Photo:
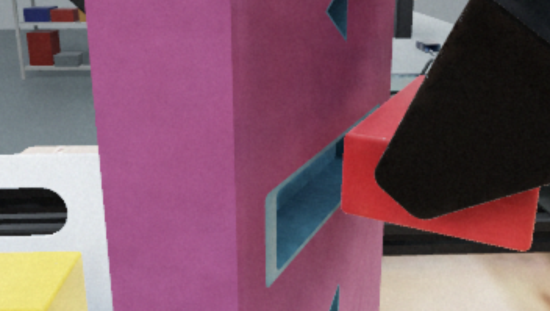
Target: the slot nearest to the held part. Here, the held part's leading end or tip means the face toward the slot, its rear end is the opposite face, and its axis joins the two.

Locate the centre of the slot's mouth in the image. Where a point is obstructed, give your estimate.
(336, 174)
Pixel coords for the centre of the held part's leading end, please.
(386, 129)
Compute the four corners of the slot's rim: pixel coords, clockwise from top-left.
(276, 192), (375, 109), (373, 163), (276, 272)
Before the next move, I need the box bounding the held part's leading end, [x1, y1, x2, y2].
[338, 74, 417, 214]
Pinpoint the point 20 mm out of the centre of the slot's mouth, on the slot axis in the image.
(426, 190)
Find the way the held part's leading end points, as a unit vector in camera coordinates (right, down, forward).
[-0.90, -0.12, 0.41]
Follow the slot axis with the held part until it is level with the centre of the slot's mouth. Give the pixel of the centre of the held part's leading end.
(344, 124)
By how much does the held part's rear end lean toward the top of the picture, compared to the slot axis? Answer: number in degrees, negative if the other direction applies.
-1
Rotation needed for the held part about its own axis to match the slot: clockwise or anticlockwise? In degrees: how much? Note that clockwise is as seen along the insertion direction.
1° anticlockwise
